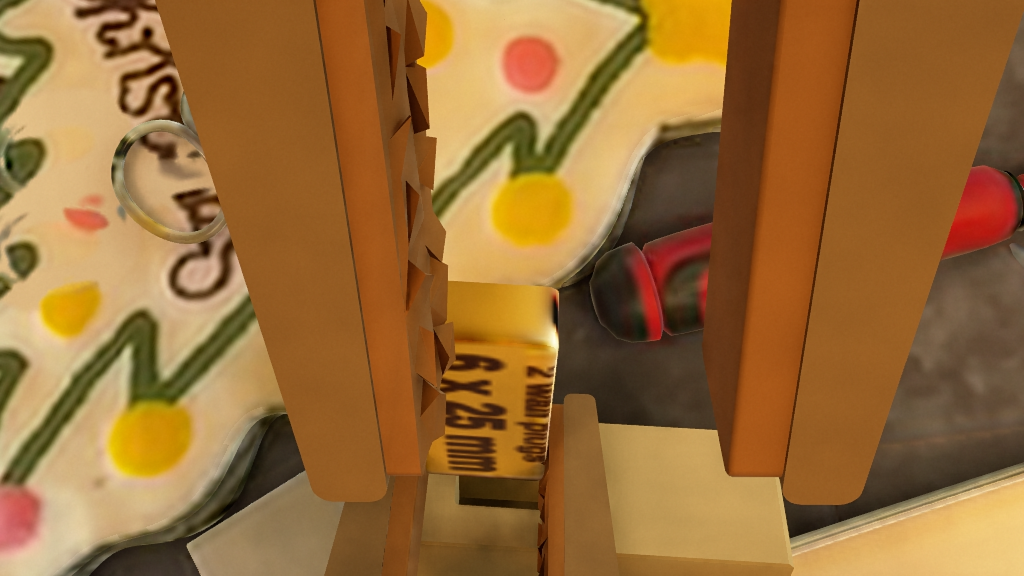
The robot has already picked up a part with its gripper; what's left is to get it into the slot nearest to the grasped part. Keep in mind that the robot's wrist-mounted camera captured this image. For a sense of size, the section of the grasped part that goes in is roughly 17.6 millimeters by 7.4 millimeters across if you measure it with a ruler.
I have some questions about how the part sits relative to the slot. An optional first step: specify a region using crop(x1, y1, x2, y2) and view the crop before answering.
crop(220, 10, 780, 570)
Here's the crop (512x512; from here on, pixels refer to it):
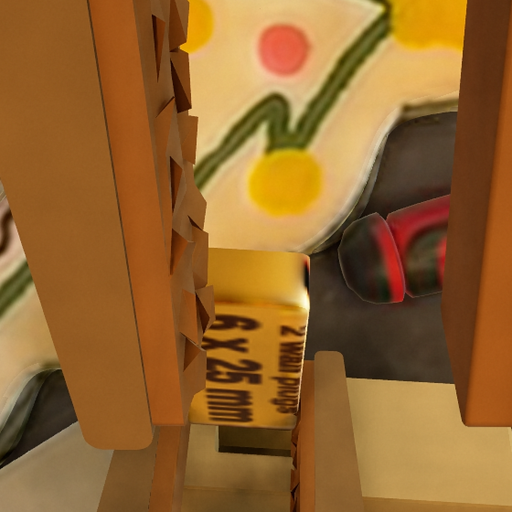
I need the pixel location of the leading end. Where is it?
(241, 407)
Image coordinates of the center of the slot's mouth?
(272, 433)
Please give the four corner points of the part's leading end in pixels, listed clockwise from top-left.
(187, 381), (297, 388), (295, 433), (182, 425)
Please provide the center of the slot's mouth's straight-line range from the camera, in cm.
15.0 cm
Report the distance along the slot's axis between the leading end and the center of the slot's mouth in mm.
9.6 mm
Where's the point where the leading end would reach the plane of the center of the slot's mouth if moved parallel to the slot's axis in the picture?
(241, 442)
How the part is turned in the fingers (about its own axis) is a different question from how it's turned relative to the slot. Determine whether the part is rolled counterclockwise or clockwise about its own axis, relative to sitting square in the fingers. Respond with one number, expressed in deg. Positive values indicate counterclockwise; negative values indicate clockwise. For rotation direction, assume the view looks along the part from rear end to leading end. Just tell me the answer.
-1
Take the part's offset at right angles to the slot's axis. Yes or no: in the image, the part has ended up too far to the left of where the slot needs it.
Yes
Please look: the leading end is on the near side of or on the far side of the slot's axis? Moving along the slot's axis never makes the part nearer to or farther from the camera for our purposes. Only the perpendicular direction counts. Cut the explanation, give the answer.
near side
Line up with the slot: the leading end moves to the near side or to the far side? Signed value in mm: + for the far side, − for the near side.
+1.9
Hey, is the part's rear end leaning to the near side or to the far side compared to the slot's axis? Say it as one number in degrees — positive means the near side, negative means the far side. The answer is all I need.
+15
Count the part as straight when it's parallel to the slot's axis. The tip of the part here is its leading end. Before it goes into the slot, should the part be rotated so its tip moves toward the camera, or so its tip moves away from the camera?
It should be rotated so its tip moves toward the camera.
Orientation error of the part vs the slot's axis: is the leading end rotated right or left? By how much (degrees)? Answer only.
0°
